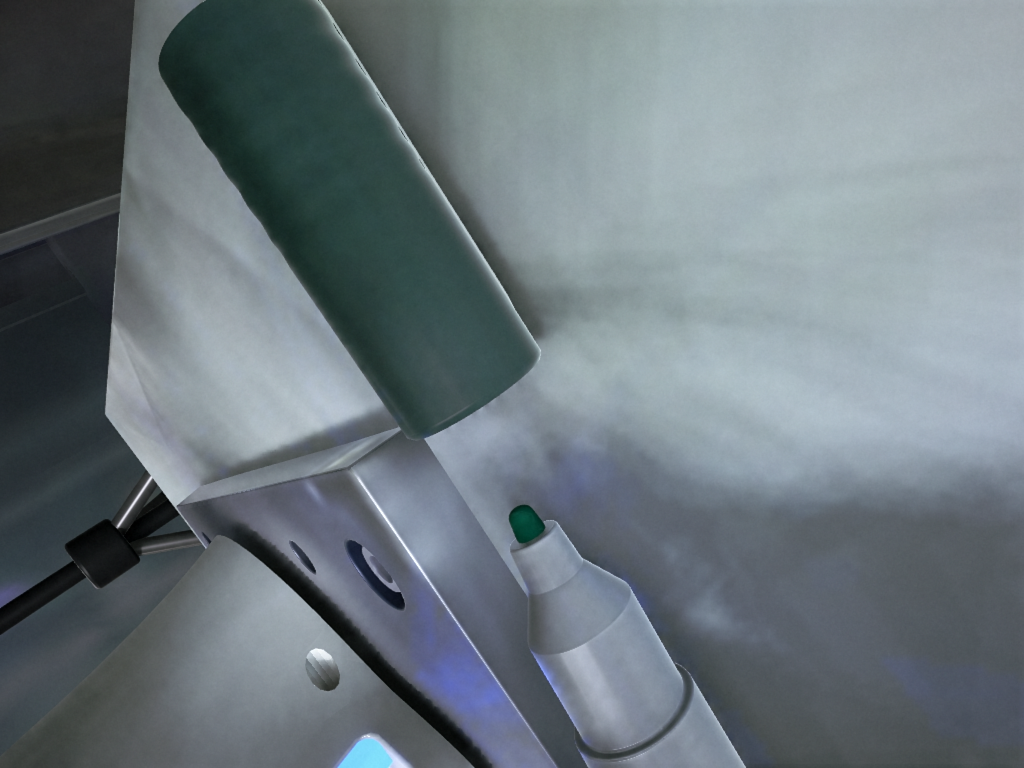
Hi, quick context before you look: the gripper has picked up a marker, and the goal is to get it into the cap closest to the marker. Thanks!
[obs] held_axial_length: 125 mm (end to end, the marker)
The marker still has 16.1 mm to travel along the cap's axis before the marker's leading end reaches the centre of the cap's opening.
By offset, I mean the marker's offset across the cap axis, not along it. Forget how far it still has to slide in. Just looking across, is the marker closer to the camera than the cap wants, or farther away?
farther away
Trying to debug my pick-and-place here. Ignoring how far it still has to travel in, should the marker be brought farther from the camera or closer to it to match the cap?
Closer
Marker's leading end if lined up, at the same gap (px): (554, 515)
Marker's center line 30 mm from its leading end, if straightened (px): (636, 686)
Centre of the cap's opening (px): (476, 396)
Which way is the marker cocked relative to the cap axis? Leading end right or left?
Right
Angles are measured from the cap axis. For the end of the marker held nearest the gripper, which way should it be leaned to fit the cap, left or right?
right
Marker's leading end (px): (516, 507)
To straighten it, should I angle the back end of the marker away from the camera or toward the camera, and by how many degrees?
Away from the camera, 5 degrees
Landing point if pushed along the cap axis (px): (446, 402)
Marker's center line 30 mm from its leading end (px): (630, 705)
